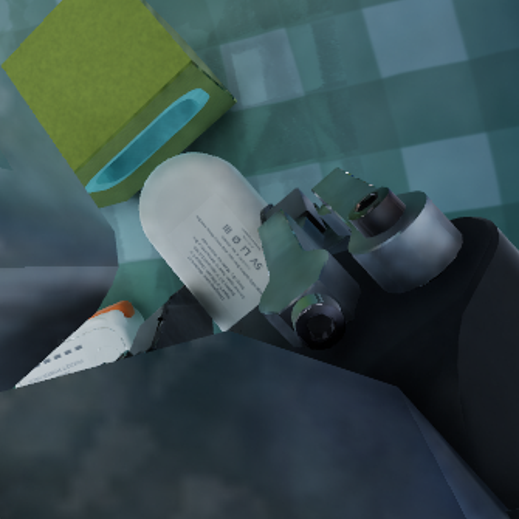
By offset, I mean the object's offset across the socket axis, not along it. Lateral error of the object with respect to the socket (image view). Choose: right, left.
Left

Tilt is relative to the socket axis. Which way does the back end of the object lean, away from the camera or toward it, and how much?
Toward the camera, 4.8 degrees.

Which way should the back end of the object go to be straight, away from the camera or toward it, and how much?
Away from the camera, 4.8 degrees.
